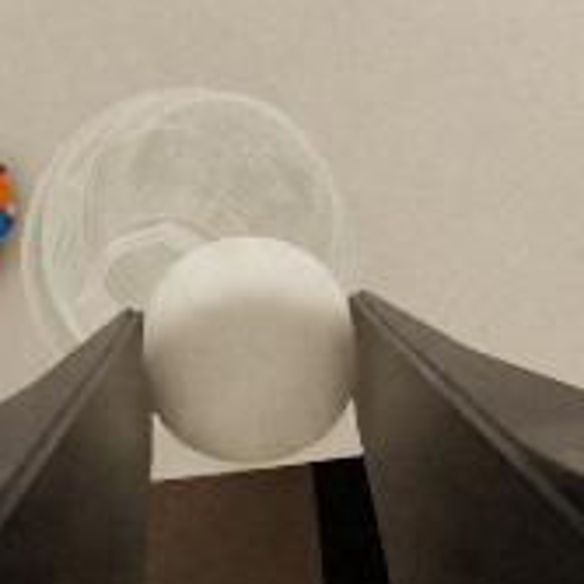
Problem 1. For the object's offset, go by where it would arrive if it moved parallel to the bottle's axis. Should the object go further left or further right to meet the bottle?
left
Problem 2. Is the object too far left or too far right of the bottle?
right
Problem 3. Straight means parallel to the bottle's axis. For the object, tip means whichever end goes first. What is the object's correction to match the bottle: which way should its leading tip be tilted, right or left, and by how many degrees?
Right, 4 degrees
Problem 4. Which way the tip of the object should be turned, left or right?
It should be turned to the right.
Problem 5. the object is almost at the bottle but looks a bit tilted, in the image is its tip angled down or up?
its tip is angled up.
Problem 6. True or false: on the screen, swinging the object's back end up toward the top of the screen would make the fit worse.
False
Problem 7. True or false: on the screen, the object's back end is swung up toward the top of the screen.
False
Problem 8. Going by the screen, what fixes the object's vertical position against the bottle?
Bring it higher
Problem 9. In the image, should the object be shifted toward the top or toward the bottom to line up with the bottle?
Toward the top
